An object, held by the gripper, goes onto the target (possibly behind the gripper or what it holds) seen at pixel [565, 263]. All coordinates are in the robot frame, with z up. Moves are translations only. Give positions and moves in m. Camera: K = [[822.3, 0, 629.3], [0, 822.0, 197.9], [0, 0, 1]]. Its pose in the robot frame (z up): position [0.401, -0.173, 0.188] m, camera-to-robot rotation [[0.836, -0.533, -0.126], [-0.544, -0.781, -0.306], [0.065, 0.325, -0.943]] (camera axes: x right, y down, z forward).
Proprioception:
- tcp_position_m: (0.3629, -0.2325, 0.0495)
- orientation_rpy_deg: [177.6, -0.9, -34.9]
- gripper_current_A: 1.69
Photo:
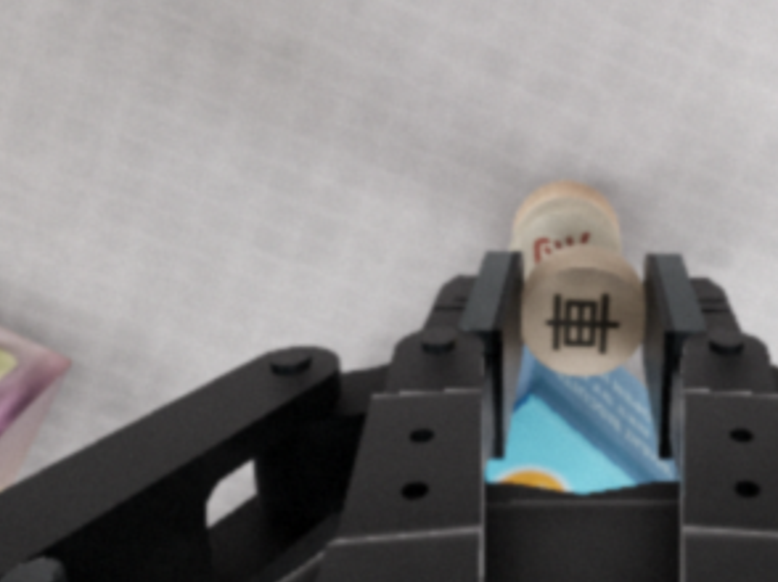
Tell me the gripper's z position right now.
0.0495 m

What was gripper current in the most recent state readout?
1.69 A
